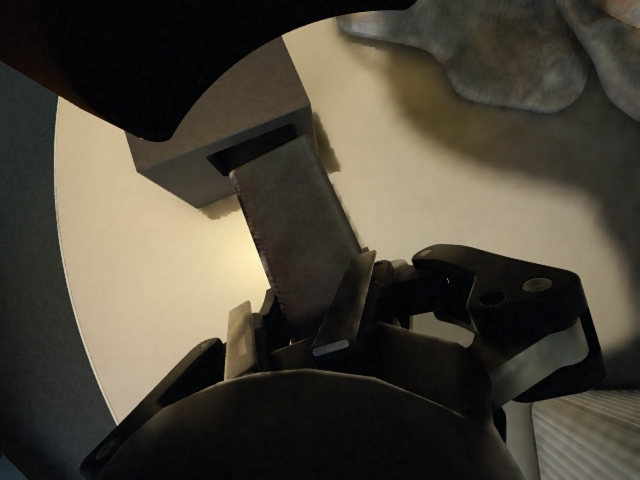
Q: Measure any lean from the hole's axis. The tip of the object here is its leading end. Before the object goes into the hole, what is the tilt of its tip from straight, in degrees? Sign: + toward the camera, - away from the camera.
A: -4°

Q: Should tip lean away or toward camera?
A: toward

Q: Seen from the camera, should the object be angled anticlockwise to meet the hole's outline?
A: No

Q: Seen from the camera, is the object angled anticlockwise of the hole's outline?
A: Yes

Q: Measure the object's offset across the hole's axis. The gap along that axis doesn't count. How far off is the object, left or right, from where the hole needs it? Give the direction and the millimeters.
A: 7.6 mm right

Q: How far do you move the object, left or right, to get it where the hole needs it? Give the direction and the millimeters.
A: 7.6 mm left

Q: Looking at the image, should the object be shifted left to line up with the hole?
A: Yes
